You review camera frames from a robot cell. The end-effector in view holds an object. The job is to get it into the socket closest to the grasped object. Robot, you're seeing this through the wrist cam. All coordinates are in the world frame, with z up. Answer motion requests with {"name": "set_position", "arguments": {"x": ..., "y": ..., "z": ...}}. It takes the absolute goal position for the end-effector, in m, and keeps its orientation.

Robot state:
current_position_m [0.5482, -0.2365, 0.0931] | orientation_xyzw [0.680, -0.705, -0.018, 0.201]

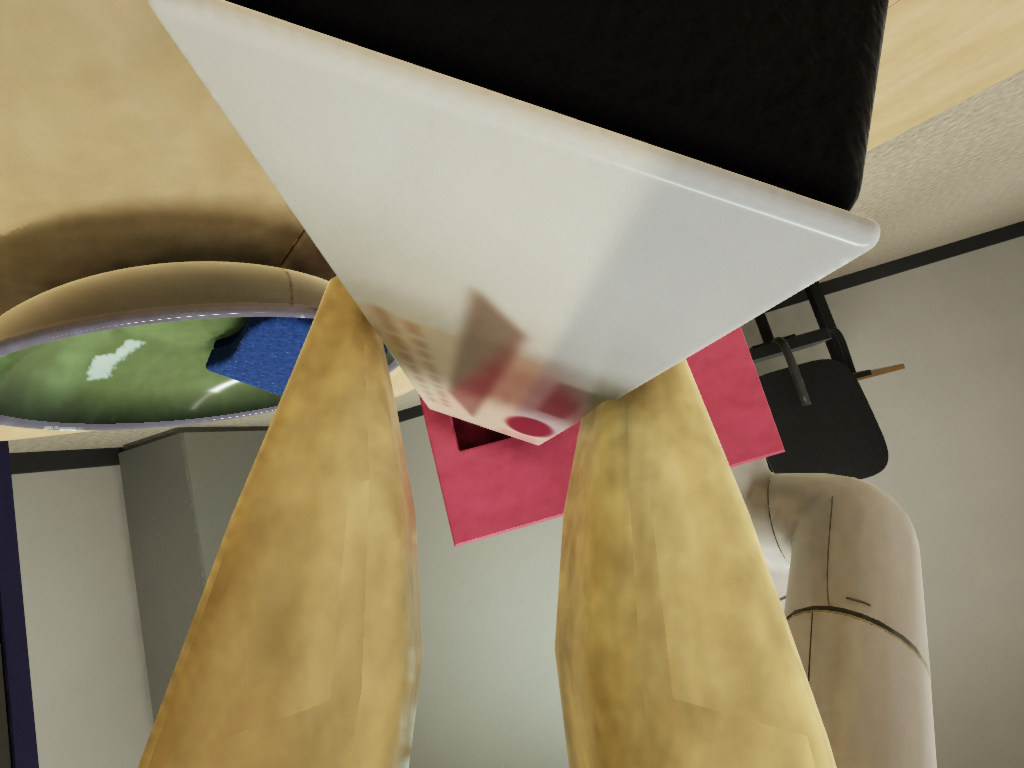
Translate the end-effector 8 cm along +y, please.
{"name": "set_position", "arguments": {"x": 0.5482, "y": -0.1565, "z": 0.0931}}
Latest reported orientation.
[0.680, -0.705, -0.018, 0.201]
